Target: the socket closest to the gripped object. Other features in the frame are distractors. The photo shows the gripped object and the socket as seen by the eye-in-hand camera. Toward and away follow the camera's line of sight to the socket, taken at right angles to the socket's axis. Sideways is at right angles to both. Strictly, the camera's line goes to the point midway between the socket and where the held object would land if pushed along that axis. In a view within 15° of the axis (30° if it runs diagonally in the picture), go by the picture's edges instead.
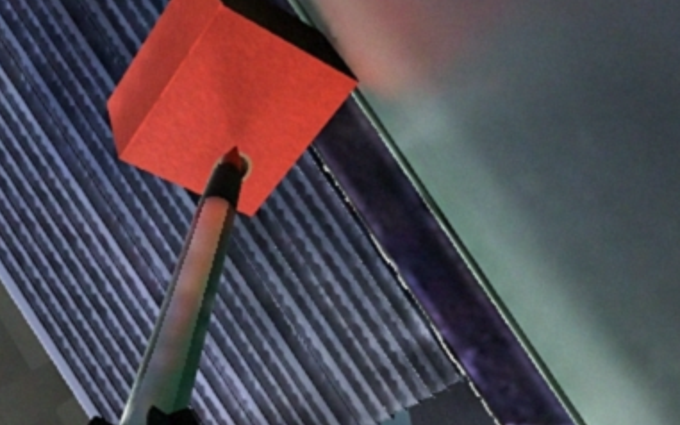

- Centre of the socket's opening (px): [232, 169]
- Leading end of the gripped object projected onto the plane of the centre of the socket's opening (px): [234, 145]
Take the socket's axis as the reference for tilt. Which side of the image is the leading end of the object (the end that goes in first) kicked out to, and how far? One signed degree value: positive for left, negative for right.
-13°
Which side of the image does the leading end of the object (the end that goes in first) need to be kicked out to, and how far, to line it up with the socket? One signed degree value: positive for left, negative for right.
13°
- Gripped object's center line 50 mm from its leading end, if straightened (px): [277, 241]
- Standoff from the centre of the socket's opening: 1 mm
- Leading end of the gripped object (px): [235, 147]
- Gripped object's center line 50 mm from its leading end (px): [217, 208]
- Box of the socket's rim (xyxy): [216, 154, 248, 182]
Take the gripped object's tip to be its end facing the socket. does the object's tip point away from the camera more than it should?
yes
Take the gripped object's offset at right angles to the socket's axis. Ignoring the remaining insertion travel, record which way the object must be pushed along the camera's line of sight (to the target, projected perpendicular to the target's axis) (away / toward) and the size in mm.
Away, 9 mm
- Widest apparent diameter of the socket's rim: 33 px
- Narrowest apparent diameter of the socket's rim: 26 px
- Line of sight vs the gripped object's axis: 20°
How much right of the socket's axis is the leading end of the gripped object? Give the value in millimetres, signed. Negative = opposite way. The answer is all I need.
4
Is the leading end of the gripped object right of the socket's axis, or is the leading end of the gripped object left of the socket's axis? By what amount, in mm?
Right, 4 mm
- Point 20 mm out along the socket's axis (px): [246, 203]
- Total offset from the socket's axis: 9 mm
